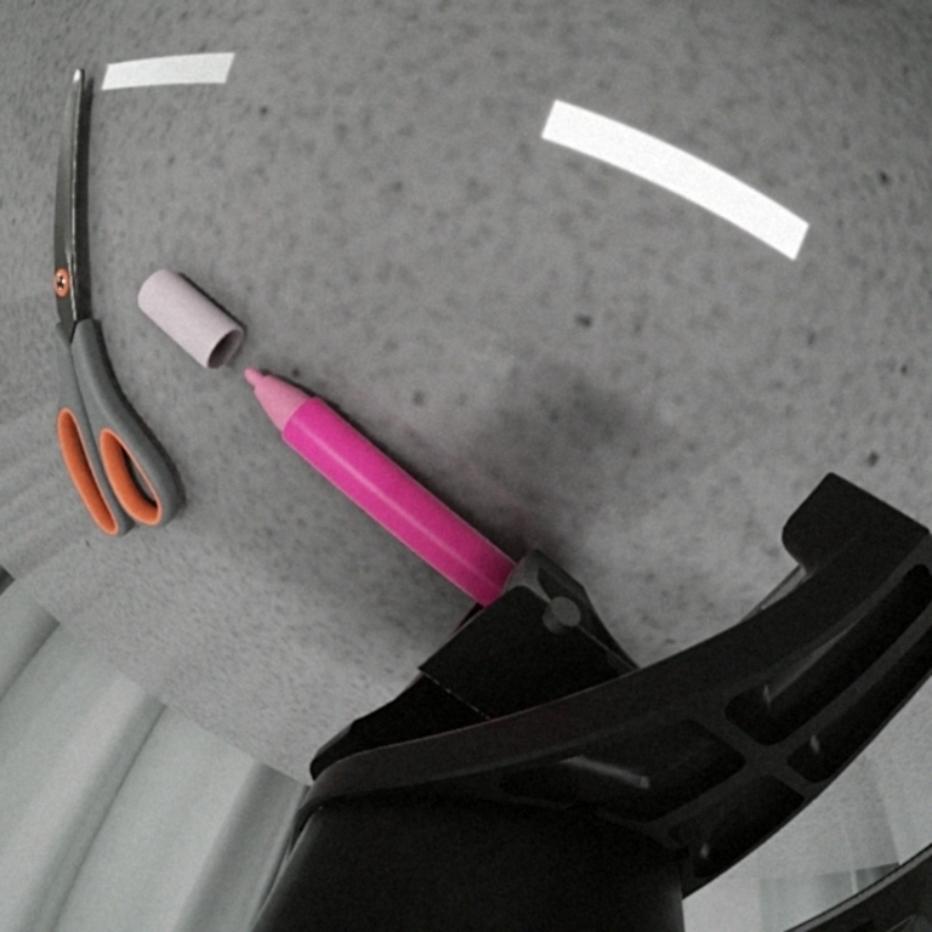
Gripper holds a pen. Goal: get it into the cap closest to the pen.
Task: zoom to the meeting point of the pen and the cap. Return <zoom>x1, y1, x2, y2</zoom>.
<zoom>150, 290, 310, 450</zoom>
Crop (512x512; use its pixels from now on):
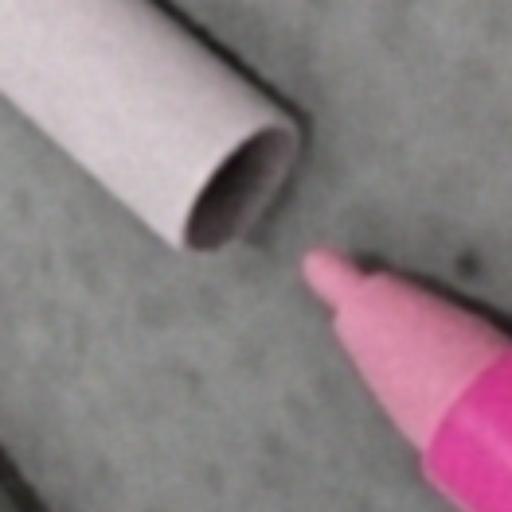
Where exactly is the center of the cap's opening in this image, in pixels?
(240, 189)
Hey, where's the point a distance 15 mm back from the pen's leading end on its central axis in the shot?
(422, 356)
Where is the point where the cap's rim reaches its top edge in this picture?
(289, 130)
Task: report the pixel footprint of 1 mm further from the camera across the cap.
4.2
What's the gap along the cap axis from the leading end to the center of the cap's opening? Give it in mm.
10 mm
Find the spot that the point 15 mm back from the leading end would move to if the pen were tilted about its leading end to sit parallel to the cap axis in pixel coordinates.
(428, 354)
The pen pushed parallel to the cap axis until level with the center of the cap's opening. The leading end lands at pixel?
(242, 197)
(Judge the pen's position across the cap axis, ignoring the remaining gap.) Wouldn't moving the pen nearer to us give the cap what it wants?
Yes
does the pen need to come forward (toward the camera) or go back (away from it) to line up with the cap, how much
forward, 2 mm
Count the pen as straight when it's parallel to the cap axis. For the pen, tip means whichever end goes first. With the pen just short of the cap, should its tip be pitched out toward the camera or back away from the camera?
Out toward the camera
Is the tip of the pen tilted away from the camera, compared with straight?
Yes
